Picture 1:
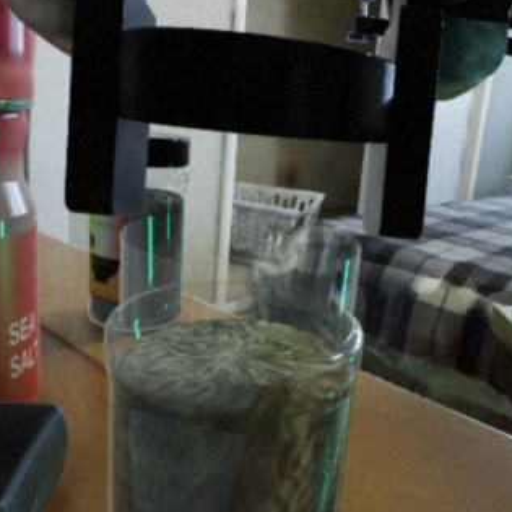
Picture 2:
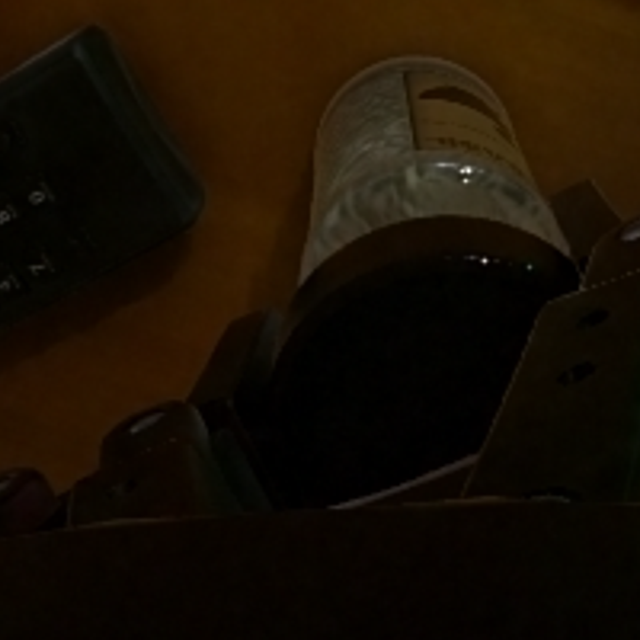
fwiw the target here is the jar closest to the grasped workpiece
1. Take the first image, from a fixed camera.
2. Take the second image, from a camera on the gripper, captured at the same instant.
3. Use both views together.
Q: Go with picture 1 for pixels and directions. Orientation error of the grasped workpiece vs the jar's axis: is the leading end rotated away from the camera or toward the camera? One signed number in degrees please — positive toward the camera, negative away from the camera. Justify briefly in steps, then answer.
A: If it were straight, the grasped workpiece would be seen about 87° from end-on
It's seen about 88° from end-on
Its tail end leans 88 - 87 = 1° away from the camera, so its leading end points toward the camera
Answer: 1

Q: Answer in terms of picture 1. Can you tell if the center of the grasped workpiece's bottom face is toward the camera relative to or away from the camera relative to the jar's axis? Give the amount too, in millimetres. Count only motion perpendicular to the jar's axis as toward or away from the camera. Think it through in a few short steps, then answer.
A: Picture 1: leading end at (258, 129), jar at (240, 315)
Picture 2: leading end at (445, 370), jar at (437, 293)
Let g be the gap along the axis, d the offset away from picture 1's camera, and s the offset to the right in picture 1
s ≈ 0.9 mm
In picture 1 it looks 31.5 mm out along the axis: 0.93 g + 0.36 d = 31.5
In picture 2 it looks 10.2 mm out along the axis: 0.45 g - 0.85 d - 0.28 s = 10.2
Solving: g = 32.1 mm, d = 4.7 mm
Answer: away, 4.7 mm

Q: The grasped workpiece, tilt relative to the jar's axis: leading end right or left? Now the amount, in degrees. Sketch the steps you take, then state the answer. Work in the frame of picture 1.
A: Leading end at (258, 129)
10 mm back along its center line: (262, 68)
If it were straight, that would be at (262, 68)
The difference has a component of 0.6 px left
At about 6.1 px/mm, that's 0.6 / 6.1 = 0.1 mm
Its tail end leans asin(0.1 / 10) = 1° that way, so its leading end points right
Answer: right, 1°
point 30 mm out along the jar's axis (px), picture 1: (252, 143)
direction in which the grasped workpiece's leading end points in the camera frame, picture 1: [-0.10, 0.97, 0.23]
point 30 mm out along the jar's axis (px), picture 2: (453, 390)
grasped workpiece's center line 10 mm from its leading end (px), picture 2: (449, 409)
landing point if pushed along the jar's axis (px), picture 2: (429, 268)
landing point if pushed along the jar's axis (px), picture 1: (246, 306)
